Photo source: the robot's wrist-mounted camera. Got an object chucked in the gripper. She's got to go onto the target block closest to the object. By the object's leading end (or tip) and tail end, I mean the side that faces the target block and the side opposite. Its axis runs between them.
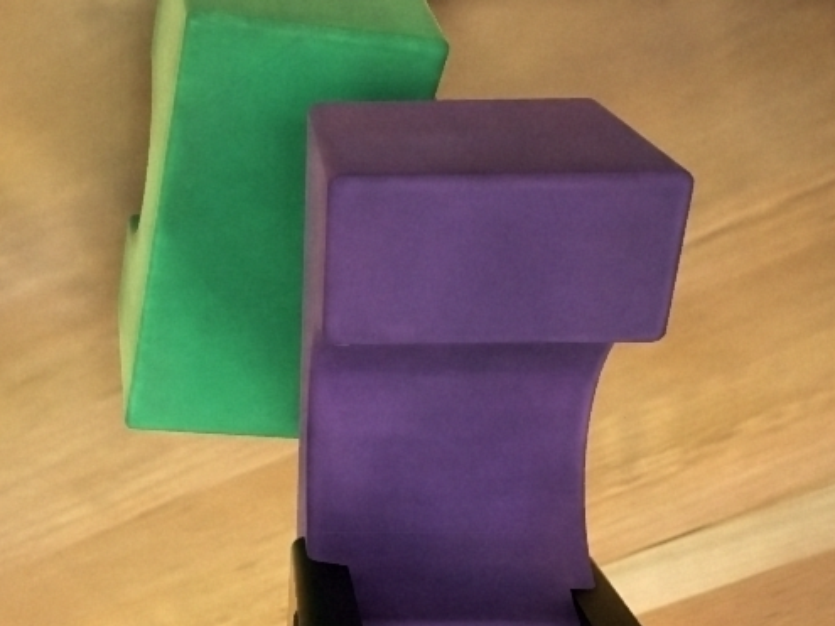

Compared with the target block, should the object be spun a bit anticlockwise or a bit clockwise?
clockwise

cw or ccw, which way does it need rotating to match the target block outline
cw

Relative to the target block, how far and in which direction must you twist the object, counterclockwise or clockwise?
Twist it 10° clockwise.

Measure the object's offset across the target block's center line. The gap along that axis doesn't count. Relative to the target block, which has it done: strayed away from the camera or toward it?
away

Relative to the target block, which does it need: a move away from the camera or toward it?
toward

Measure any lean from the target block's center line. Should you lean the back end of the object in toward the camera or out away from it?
away

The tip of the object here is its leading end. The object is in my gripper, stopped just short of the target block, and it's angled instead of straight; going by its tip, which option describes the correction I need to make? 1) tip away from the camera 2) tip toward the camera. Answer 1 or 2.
2

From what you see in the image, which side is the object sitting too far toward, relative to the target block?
The right

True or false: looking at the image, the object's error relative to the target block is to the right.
True

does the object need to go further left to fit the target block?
yes
